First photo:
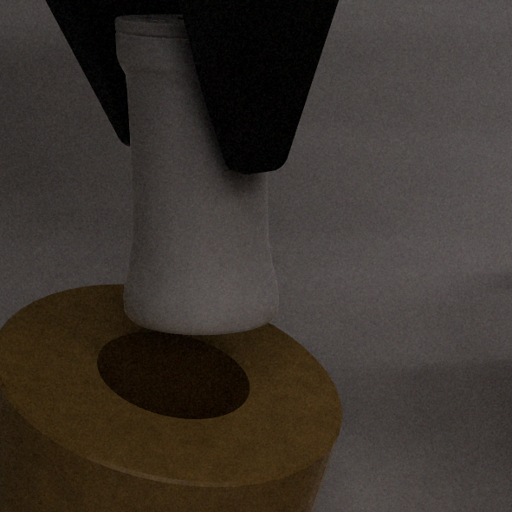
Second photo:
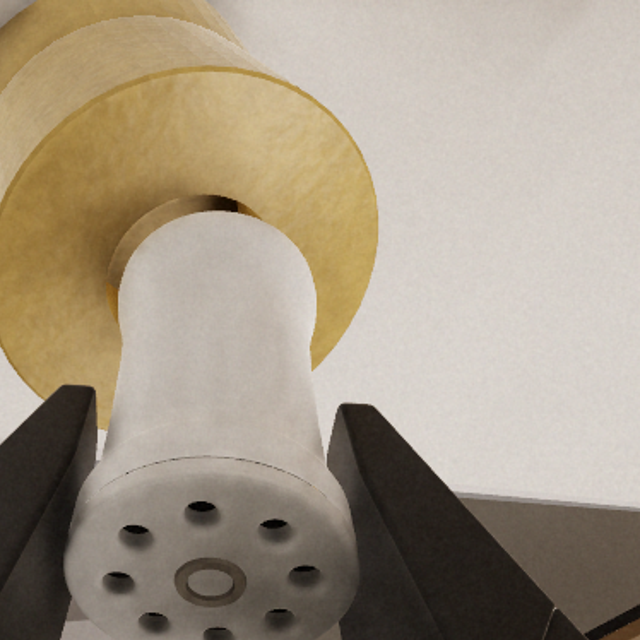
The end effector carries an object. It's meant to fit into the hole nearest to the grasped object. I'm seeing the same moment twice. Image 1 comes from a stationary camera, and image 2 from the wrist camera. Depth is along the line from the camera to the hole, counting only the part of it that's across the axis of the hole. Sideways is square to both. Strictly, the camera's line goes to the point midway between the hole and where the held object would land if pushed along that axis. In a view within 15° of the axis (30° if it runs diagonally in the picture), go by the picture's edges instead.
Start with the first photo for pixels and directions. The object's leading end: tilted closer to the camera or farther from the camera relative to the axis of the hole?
closer
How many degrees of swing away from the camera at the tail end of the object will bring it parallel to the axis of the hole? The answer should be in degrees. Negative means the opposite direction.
-13
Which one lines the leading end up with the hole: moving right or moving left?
left
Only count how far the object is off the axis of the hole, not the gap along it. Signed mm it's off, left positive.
-2.6 mm
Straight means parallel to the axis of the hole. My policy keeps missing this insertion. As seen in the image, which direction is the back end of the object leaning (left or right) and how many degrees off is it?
Left, 13 degrees
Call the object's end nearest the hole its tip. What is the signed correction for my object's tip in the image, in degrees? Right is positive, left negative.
-13°
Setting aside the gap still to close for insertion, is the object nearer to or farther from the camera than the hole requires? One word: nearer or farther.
farther
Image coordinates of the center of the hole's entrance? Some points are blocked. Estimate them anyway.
(174, 373)
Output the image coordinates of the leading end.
(201, 315)
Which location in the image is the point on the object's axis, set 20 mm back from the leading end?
(200, 214)
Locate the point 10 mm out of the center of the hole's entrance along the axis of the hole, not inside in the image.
(184, 331)
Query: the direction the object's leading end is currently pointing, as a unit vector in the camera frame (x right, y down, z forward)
[-0.04, 0.92, 0.38]
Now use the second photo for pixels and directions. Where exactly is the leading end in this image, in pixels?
(216, 296)
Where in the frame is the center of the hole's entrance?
(194, 279)
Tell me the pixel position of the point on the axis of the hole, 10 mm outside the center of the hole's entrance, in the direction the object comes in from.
(211, 307)
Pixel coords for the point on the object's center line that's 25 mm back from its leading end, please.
(214, 393)
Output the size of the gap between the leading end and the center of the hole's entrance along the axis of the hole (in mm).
13.1
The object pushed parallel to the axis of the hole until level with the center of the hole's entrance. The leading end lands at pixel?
(193, 260)
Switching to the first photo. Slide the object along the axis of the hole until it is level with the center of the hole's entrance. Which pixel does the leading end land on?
(189, 369)
